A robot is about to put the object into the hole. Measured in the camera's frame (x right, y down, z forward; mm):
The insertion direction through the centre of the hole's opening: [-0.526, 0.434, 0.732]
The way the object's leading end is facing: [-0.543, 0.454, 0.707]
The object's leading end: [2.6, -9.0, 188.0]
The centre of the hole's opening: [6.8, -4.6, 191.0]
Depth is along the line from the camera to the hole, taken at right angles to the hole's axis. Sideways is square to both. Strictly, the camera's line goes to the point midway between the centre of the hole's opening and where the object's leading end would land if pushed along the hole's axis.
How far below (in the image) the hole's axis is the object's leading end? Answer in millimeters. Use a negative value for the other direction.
-6.1

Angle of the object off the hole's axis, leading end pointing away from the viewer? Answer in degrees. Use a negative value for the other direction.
-2

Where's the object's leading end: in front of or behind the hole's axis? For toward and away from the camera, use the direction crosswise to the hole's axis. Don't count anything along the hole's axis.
in front
